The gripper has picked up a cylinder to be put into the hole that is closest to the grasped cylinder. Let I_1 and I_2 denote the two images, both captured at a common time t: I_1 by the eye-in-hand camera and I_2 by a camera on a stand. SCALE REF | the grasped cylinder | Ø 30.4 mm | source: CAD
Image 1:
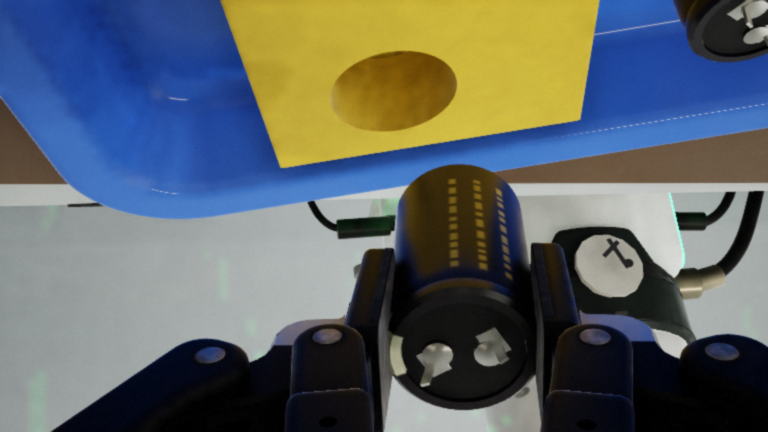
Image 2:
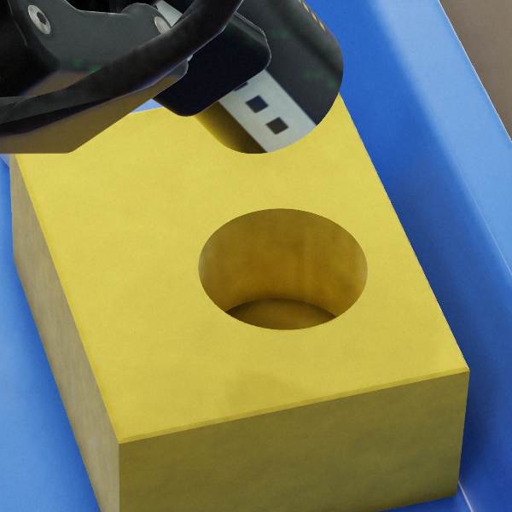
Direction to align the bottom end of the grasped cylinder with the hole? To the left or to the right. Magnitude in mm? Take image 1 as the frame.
left, 10.4 mm
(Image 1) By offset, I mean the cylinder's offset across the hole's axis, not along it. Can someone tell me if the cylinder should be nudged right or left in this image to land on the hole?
It should be nudged left.
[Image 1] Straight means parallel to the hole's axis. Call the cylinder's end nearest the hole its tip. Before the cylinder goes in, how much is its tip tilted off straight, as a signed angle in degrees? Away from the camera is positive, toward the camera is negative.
+30.8°
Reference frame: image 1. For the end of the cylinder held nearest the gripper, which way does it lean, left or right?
left
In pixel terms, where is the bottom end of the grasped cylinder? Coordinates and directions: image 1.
[458, 218]
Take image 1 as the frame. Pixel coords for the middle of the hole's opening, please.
[393, 93]
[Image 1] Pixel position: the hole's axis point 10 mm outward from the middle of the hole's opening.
[398, 124]
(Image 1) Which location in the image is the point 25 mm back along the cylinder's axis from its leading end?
[460, 276]
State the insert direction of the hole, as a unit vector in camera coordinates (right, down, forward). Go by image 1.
[-0.13, -0.86, 0.50]
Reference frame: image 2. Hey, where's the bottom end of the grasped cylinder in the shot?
[273, 85]
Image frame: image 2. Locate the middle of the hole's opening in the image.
[282, 268]
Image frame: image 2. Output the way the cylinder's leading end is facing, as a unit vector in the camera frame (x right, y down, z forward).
[0.47, 0.42, 0.78]
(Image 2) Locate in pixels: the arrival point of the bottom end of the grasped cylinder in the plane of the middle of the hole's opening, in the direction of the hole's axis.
[268, 232]
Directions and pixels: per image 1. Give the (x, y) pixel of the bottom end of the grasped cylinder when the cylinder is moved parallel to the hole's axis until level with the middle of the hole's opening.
[432, 87]
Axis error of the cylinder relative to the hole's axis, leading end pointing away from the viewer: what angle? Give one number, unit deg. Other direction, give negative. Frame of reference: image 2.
+17.6
